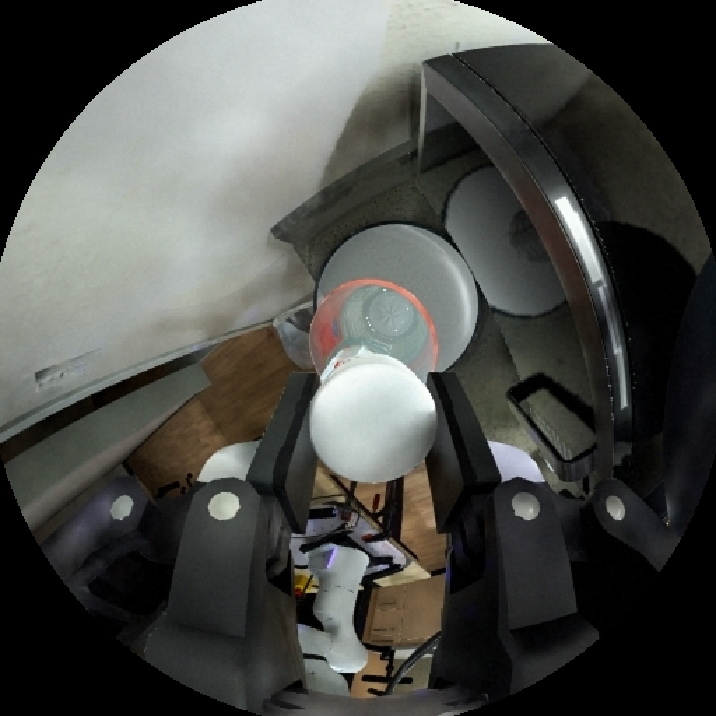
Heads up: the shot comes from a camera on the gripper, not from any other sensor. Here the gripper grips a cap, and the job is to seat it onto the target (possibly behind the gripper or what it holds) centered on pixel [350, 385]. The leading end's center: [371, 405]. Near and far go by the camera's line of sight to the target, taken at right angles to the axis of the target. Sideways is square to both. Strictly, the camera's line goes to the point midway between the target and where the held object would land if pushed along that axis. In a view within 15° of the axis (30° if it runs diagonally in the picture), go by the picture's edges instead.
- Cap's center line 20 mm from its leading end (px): [372, 429]
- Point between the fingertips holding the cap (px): [372, 399]
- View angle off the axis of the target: 25 degrees
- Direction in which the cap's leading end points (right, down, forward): [0.04, -0.09, 0.99]
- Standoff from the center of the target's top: 26.0 mm
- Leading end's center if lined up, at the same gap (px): [333, 415]
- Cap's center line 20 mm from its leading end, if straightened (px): [360, 442]
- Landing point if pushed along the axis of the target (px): [379, 376]
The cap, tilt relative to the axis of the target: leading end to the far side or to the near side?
Far side
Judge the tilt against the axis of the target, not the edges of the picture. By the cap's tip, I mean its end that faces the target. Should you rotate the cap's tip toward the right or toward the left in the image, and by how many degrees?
Toward the right, 3°
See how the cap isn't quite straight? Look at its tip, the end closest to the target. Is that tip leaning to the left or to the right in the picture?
Left
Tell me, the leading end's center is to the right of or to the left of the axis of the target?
Right
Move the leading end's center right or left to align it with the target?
Left
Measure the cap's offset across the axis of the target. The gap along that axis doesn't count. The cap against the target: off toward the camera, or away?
toward the camera
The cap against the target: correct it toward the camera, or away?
away
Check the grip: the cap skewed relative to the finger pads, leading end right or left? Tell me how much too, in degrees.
Right, 1 degree
